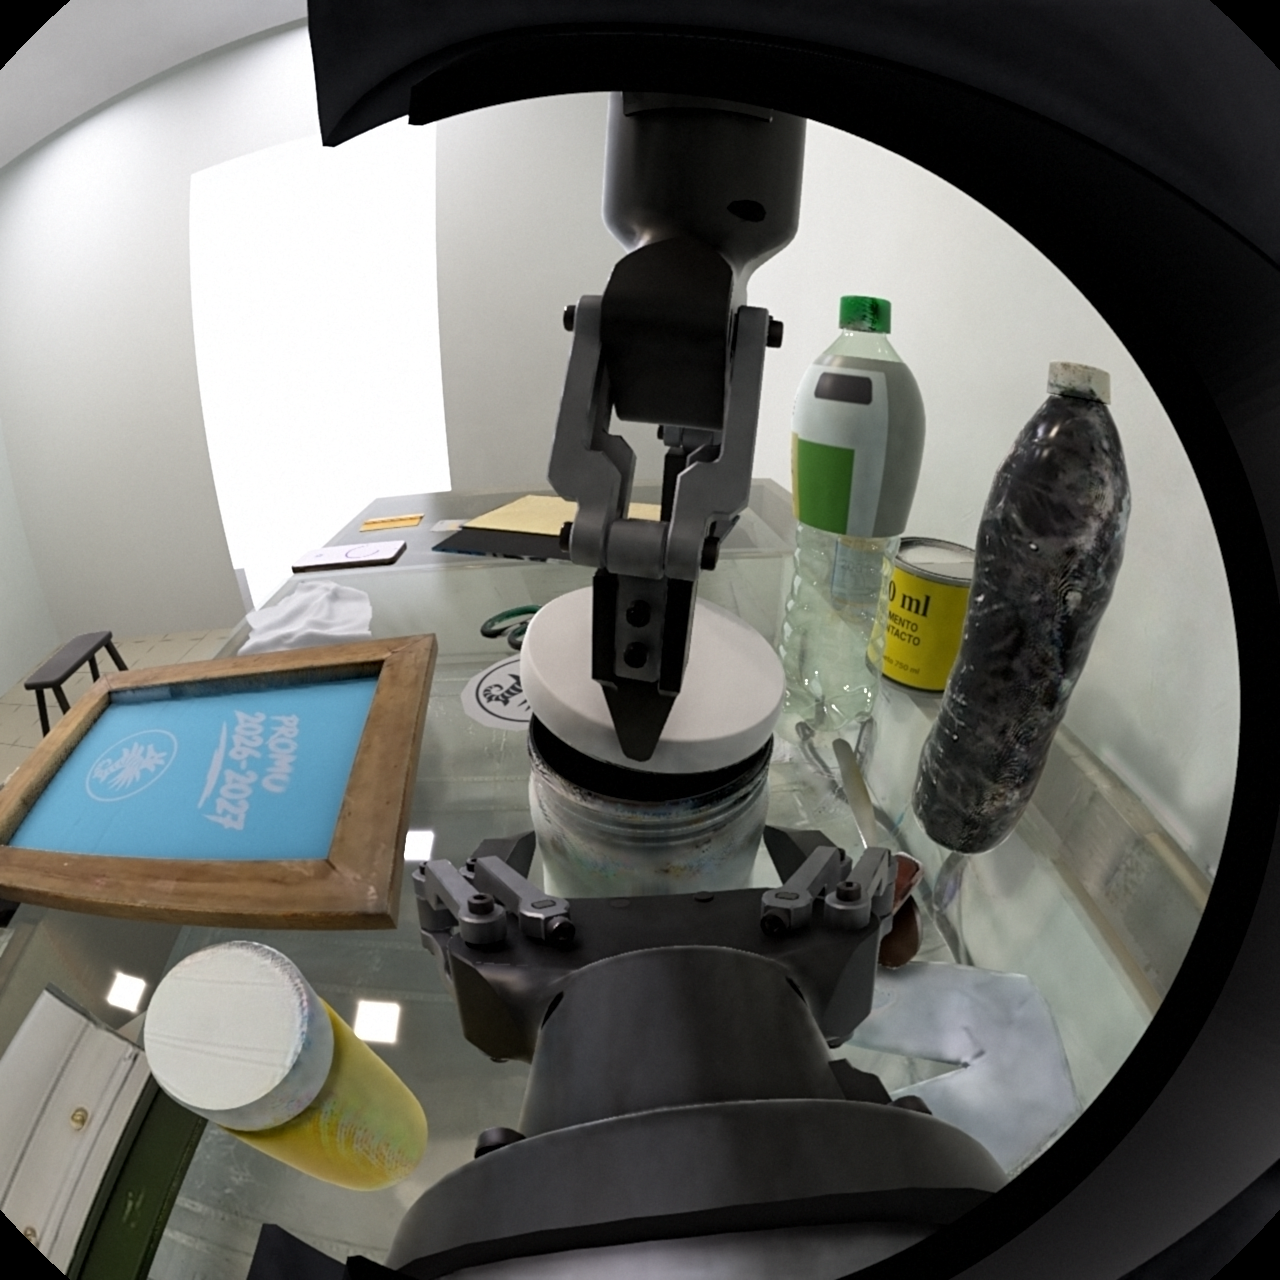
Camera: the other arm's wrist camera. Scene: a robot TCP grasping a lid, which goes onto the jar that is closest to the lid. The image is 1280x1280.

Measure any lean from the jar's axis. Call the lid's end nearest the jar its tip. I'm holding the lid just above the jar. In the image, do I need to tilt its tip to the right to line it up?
Yes

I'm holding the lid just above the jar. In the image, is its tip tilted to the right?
No

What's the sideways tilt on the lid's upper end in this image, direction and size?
Right, 10°

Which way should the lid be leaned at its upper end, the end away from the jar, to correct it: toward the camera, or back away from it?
Back away from it

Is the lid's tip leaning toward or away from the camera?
It's leaning away from the camera.

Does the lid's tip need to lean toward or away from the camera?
It needs to lean toward the camera.
